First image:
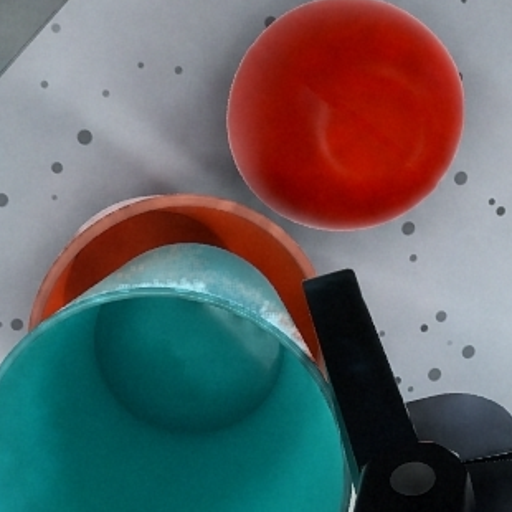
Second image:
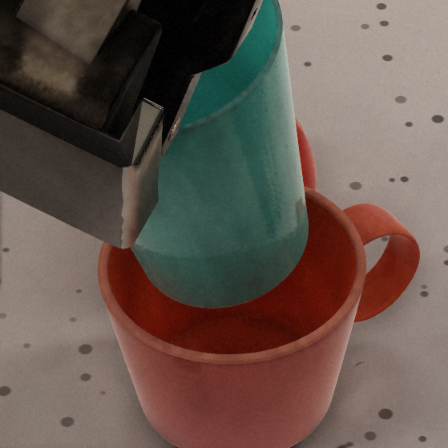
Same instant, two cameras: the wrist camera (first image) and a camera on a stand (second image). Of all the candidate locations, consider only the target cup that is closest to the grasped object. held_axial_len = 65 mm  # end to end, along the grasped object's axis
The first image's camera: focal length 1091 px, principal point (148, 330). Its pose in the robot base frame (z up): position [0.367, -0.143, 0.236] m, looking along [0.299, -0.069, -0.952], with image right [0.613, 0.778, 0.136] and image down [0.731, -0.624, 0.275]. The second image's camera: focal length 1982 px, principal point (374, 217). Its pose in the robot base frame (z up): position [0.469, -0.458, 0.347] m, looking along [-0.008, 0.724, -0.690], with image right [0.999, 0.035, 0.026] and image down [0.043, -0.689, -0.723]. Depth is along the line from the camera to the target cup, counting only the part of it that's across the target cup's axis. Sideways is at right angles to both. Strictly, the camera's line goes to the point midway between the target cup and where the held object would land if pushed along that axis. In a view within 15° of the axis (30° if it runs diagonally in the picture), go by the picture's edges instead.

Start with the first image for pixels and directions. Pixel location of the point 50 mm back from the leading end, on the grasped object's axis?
(169, 432)
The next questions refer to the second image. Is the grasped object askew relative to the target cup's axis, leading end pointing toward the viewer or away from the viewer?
away
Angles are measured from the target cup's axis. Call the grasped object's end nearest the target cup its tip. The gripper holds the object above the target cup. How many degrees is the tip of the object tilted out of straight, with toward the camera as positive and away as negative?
-8.2°
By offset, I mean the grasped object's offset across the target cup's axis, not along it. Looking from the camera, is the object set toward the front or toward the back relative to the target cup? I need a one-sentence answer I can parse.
It is set toward the back.
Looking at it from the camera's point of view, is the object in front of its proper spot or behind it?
behind
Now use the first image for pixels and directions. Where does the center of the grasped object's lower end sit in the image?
(189, 340)
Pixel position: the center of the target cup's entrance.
(181, 348)
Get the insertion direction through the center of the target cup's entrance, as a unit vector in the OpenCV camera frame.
[-0.14, -0.28, 0.95]
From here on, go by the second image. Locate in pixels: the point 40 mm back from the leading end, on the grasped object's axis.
(184, 122)
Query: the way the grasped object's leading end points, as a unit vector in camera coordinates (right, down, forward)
[0.14, 0.60, 0.79]
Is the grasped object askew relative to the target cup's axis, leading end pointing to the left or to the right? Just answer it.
right
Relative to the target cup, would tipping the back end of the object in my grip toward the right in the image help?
Yes
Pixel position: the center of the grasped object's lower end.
(225, 240)
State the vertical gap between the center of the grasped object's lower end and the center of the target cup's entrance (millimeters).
4 mm
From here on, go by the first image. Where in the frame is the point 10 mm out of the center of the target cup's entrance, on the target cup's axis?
(191, 364)
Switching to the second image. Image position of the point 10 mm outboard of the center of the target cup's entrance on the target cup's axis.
(231, 227)
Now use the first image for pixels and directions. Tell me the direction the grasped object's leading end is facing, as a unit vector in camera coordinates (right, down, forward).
[0.09, -0.25, 0.96]
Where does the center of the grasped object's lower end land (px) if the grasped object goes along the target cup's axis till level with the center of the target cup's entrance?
(185, 334)
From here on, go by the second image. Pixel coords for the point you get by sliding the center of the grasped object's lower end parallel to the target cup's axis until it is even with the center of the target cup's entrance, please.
(225, 253)
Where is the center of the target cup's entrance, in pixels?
(232, 260)
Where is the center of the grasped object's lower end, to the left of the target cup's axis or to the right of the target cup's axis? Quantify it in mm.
left, 1 mm
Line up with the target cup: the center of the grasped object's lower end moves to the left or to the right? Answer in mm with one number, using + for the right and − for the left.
1
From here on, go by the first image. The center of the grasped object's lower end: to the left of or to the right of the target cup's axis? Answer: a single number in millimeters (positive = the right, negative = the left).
2
